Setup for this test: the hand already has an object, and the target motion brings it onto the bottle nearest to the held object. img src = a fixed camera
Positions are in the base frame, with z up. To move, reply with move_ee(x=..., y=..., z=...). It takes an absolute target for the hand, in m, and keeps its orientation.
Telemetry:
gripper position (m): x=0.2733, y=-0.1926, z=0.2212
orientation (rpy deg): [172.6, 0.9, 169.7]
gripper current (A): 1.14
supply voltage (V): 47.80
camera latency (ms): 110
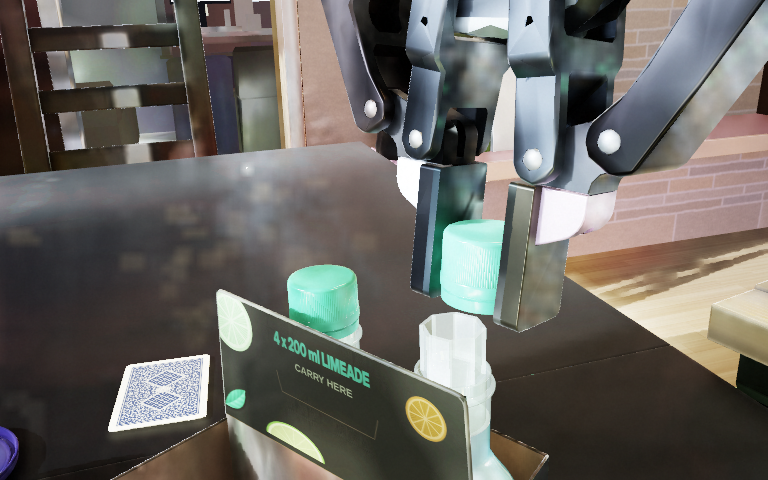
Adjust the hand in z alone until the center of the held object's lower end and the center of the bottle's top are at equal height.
move_ee(x=0.2733, y=-0.1926, z=0.2063)
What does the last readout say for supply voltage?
47.80 V
